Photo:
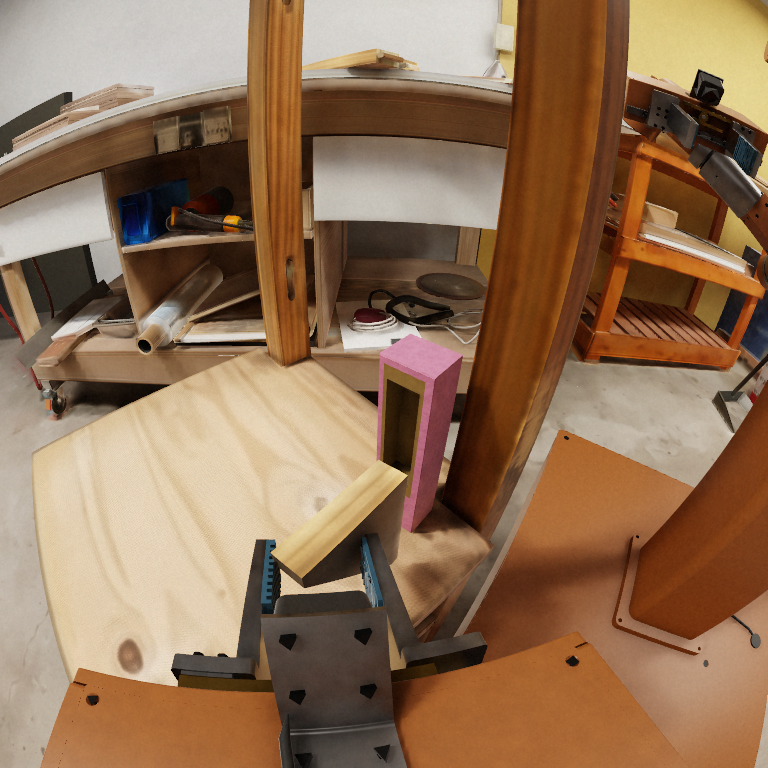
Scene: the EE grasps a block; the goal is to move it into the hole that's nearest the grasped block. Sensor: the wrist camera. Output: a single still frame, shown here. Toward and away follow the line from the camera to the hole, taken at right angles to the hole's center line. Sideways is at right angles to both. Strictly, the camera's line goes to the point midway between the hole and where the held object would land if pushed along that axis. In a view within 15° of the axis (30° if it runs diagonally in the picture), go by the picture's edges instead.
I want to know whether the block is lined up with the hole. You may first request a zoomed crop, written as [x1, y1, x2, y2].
[230, 220, 610, 600]
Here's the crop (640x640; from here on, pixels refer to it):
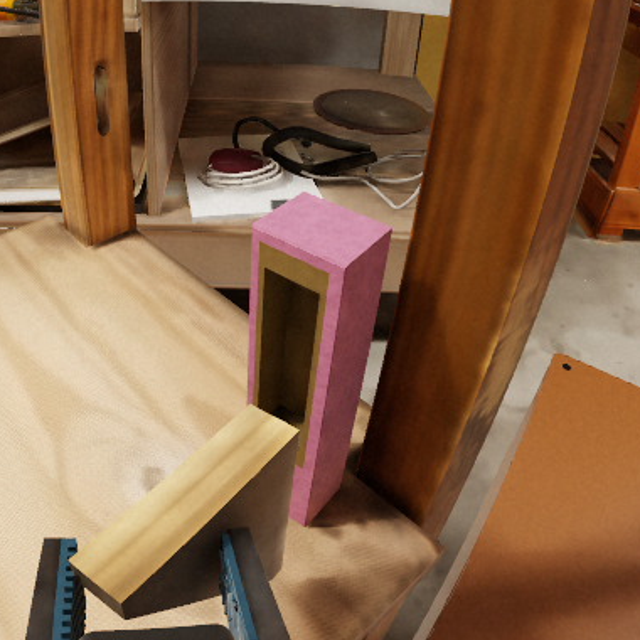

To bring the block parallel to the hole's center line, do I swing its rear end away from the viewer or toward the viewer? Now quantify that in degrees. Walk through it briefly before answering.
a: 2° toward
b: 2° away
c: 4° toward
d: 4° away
Leading end at (267, 496)
50 mm back along its center line: (171, 593)
If it were straight, that would be at (168, 595)
The difference has a component of 3.3 px toward the viewer
At about 0.86 px/mm, that's 3.3 / 0.86 = 3.8 mm
Its rear end leans asin(3.8 / 50) = 4° that way, so its leading end points away from the viewer
Answer: d

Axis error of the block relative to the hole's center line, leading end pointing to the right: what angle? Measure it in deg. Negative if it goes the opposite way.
0

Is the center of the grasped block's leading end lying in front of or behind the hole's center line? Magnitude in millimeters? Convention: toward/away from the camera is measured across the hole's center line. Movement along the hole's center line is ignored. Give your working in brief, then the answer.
Leading end at (267, 496), hole at (284, 369)
Gap along the axis ≈ 38.3 mm
Pushed straight in, it lands at (329, 431)
Its miss has a component of 11.8 px away from the viewer
Scale that way ≈ 1.57 px/mm
Offset = 11.8 / 1.57 = 7.5 mm
Answer: Behind, 7.5 mm

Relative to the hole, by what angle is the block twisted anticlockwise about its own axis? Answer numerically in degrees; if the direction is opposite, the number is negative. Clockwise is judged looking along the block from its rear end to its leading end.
2

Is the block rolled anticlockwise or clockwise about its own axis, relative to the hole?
Anticlockwise

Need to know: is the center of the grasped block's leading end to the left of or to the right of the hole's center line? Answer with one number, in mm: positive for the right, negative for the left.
28.5

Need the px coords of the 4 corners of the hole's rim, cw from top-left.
(264, 267), (319, 294), (300, 452), (256, 426)

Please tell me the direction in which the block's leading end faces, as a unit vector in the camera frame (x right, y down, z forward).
[0.59, -0.40, 0.70]
